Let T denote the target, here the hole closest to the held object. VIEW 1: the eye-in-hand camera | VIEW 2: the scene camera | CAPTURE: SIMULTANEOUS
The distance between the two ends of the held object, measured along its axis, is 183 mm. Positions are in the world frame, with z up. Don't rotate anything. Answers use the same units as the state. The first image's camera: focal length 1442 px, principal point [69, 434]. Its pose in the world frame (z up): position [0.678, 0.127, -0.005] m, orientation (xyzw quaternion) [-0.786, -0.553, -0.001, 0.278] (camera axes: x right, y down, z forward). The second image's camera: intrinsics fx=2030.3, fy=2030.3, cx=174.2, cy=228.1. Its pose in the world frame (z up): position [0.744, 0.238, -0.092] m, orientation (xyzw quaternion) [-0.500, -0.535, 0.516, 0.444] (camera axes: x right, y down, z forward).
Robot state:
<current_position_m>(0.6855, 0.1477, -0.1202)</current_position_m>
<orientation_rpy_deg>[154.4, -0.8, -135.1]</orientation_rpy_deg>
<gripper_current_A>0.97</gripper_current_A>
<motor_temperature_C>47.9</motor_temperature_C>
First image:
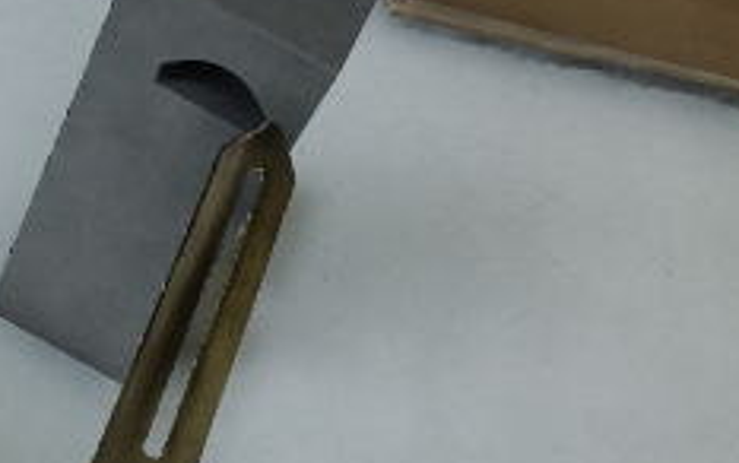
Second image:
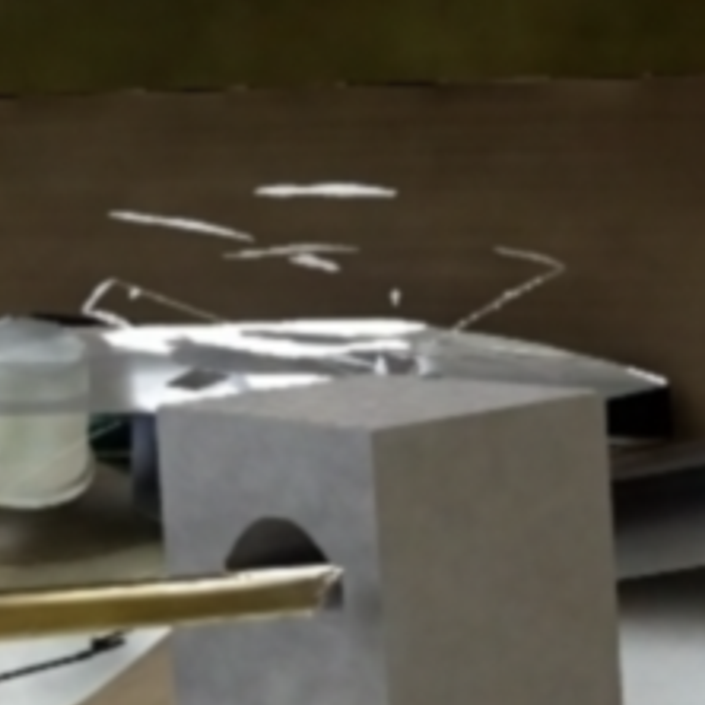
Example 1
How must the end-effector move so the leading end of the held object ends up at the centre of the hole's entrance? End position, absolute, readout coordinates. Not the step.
(0.6785, 0.1432, -0.1215)
